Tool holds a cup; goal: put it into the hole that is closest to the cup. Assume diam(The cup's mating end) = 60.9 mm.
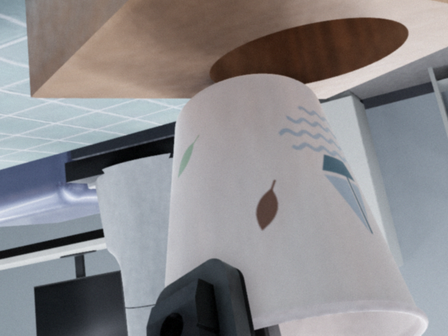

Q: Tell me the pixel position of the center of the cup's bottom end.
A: (247, 116)
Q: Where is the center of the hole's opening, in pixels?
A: (308, 58)
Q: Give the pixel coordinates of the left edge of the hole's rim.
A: (210, 78)
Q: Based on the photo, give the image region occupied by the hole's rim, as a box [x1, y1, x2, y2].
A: [209, 17, 408, 89]
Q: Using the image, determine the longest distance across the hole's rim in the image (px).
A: 203 px
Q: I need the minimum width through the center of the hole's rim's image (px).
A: 58 px
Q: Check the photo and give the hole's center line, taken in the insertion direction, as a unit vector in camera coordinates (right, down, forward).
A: [-0.18, -0.93, 0.31]
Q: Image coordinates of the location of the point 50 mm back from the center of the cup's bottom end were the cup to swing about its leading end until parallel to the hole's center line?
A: (274, 264)
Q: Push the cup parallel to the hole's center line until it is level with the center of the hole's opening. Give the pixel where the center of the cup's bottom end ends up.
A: (242, 86)
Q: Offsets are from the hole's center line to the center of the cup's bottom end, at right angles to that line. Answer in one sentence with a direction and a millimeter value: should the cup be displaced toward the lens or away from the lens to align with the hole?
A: It should be displaced 17.6 mm toward the lens.
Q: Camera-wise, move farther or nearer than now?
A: Nearer
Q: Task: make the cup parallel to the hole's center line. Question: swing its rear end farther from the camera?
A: Yes
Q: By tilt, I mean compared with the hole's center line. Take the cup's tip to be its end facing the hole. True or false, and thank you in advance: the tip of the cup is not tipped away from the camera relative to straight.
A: False
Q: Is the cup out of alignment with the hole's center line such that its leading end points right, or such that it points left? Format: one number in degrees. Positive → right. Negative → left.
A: -2
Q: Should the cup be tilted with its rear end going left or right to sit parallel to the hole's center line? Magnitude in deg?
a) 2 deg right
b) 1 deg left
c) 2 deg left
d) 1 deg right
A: c
